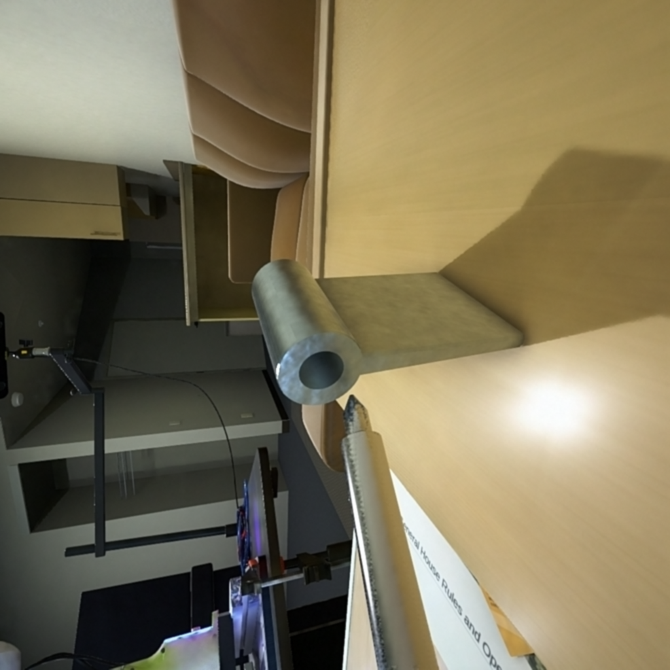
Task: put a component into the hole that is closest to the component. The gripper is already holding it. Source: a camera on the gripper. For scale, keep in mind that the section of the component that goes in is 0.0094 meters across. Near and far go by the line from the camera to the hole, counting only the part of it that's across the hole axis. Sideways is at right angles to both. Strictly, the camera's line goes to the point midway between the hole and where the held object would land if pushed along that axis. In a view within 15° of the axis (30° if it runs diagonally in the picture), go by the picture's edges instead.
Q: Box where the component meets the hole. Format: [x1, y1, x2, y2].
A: [260, 280, 520, 540]
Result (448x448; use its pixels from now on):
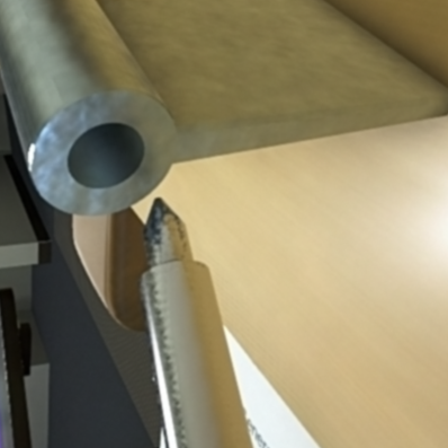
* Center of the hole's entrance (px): [106, 156]
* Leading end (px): [158, 199]
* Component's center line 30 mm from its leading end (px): [204, 427]
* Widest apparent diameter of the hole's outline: 80 px
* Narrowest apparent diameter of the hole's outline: 62 px
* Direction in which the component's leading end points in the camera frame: [-0.14, -0.74, 0.66]
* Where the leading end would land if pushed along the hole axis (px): [151, 187]
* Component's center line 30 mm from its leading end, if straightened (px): [254, 381]
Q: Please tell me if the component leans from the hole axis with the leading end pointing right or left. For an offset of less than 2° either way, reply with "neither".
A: Right
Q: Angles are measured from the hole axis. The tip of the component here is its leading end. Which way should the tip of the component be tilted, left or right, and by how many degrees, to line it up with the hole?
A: Left, 13.7 degrees
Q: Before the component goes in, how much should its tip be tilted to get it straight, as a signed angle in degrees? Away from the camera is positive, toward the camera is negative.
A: +12.8°
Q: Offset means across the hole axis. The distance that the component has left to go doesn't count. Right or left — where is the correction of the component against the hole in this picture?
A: Left
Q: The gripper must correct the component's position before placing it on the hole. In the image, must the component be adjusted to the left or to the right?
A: To the left
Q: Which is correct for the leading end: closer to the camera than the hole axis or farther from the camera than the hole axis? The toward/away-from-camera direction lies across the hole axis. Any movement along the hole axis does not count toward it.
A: Farther
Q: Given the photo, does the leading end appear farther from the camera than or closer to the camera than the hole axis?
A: Farther
